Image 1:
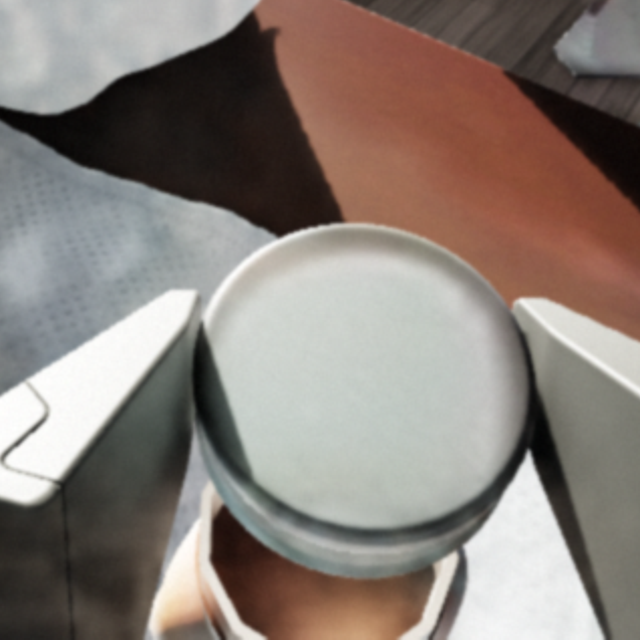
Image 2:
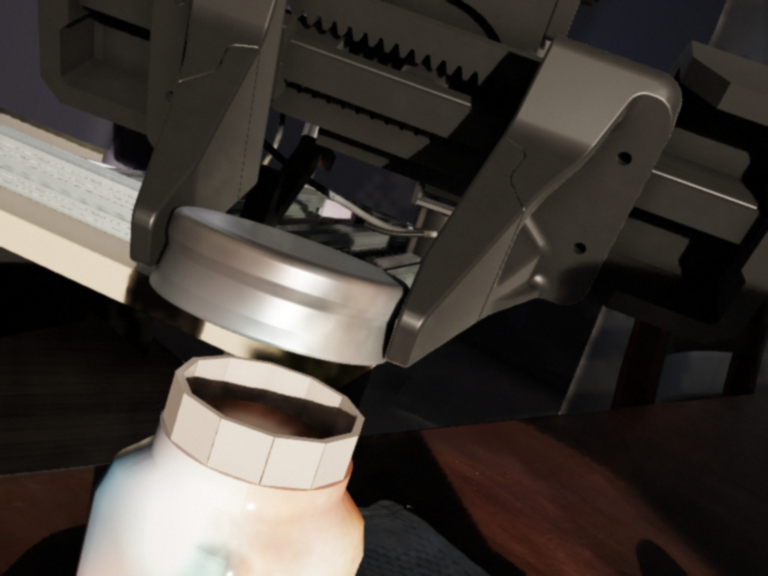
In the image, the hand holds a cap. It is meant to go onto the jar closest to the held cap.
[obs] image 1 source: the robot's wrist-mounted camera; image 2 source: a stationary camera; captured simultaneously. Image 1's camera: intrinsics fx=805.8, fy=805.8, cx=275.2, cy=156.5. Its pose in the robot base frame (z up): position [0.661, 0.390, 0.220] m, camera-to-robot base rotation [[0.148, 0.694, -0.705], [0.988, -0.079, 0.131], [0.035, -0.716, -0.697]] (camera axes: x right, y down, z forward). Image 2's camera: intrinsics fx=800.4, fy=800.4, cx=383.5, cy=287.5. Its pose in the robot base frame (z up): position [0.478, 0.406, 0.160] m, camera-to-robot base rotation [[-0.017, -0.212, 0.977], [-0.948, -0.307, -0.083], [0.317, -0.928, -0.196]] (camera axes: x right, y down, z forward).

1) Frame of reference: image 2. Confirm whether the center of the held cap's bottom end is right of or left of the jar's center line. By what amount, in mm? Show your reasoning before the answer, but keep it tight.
Leading end at [271, 317], jar at [272, 395]
Gap along the axis ≈ 16.7 mm
Pushed straight on, it lands at [244, 405]
Its miss has a component of 24.0 px left
Scale that way ≈ 5.6 px/mm
Offset = 24.0 / 5.6 = 4.3 mm
Answer: 4.3 mm left

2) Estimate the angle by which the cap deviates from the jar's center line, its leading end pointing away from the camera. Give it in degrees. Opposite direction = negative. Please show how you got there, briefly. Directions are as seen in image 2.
If it were straight, the cap would be seen about 74° from end-on
It's seen about 79° from end-on
Its top leans 79 - 74 = 5° away from the camera, so its leading end points towards the camera
Answer: -5

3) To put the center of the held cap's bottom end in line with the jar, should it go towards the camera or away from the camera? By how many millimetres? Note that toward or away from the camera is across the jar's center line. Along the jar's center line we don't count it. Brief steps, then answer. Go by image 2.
Image 2: leading end at [271, 317], jar at [272, 395]
Image 1: leading end at [354, 404], jar at [326, 526]
Let g be the gap along the axis, d the offset away from image 2's camera, and s the offset to the right in image 2
s ≈ -4.3 mm
In image 2 it looks 12.4 mm out along the axis: 0.93 g + 0.36 d + 0.01 s = 12.4
In image 1 it looks 15.2 mm out along the axis: 0.37 g - 0.85 d - 0.38 s = 15.2
Solving: g = 16.7 mm, d = -8.7 mm
Answer: 8.7 mm away

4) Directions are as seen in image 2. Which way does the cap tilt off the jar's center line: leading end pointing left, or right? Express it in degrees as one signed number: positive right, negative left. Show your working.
Leading end at [271, 317]
10 mm back along its center line: [290, 262]
If it were straight, that would be at [289, 262]
The difference has a component of 1.6 px right
At about 5.99 px/mm, that's 1.6 / 5.99 = 0.3 mm
Its top leans asin(0.3 / 10) = 2° that way, so its leading end points left
Answer: -2
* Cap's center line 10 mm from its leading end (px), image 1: [362, 370]
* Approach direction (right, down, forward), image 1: [-0.04, 0.72, 0.70]
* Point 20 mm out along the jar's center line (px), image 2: [304, 295]
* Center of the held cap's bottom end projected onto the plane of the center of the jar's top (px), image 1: [342, 461]

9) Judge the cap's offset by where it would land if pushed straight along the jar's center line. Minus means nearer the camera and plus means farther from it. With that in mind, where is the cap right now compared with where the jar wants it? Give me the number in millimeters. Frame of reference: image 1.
+9.7 mm

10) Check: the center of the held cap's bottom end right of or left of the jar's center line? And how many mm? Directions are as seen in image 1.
0.3 mm right
